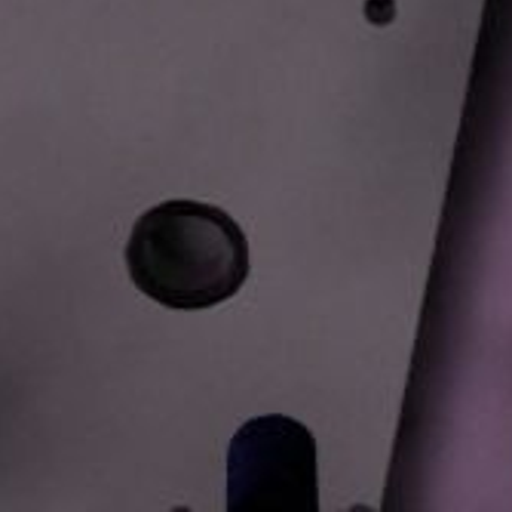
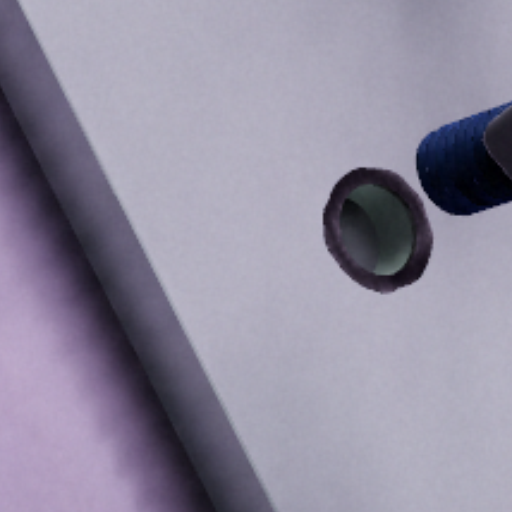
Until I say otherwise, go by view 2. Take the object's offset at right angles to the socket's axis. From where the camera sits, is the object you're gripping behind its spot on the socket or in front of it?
In front
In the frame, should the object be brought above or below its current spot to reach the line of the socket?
Below
